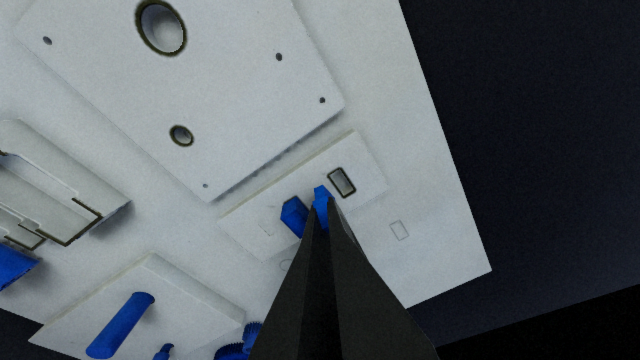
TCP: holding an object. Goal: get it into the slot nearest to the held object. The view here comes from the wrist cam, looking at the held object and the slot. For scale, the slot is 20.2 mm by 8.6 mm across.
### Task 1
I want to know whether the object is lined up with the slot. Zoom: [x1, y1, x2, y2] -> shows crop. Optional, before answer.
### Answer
[260, 140, 360, 240]
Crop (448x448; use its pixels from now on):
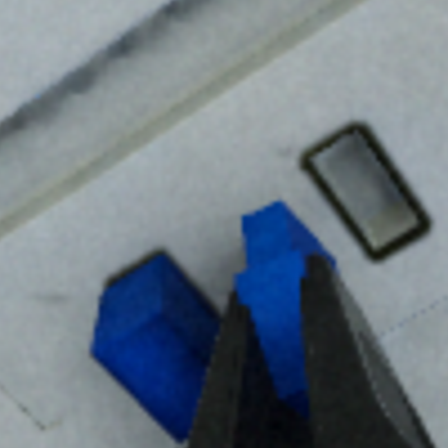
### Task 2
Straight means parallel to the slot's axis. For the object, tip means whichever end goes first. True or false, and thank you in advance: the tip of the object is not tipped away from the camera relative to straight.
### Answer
True
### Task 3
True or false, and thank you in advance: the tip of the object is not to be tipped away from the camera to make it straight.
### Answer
False
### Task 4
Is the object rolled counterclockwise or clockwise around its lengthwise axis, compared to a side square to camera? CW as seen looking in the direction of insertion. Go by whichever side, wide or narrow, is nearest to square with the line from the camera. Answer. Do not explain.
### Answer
counterclockwise
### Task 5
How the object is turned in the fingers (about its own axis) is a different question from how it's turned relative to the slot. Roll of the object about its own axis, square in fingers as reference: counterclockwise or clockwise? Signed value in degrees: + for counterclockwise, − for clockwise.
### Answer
-0.9
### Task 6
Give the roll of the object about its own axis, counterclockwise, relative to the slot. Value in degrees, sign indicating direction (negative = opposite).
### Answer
-2.7
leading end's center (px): [289, 239]
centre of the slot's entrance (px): [367, 194]
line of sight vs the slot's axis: 28.6°
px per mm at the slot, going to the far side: 5.8
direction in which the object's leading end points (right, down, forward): [-0.15, -0.74, 0.65]
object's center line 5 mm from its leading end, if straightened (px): [293, 256]
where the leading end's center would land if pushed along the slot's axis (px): [284, 213]
